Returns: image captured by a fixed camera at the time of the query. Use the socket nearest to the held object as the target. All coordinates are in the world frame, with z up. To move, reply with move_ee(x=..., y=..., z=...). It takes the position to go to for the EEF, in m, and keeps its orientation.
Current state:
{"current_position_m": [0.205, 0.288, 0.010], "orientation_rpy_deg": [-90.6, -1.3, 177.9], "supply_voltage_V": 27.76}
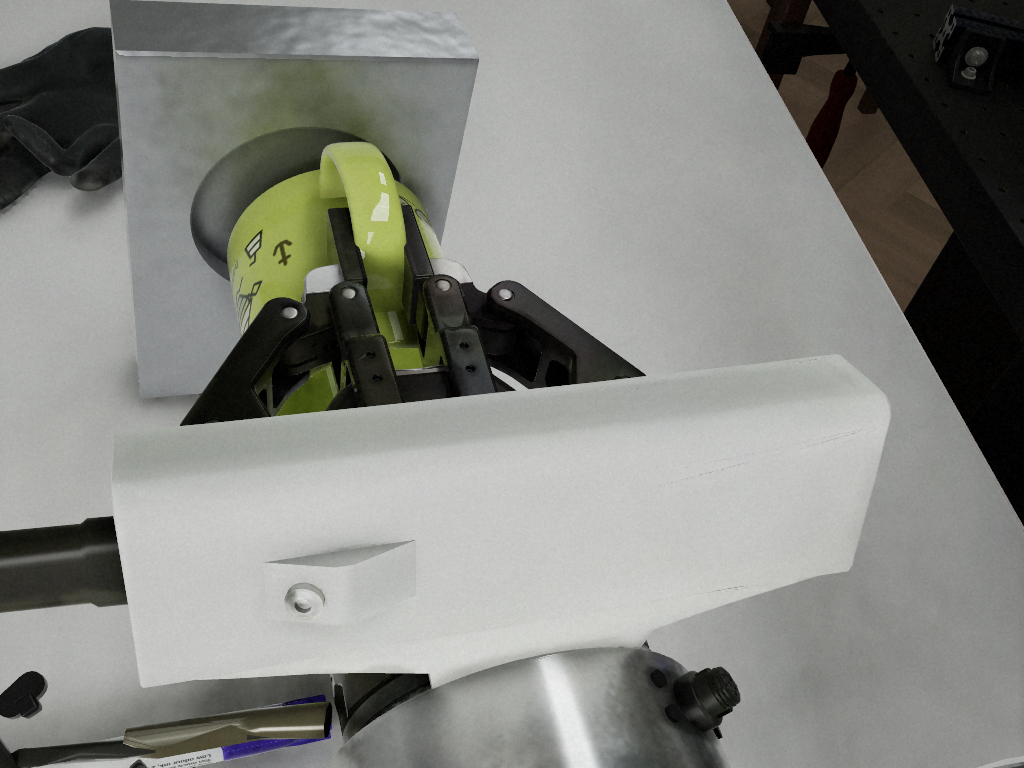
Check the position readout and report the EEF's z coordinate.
0.010 m
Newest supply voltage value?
27.76 V
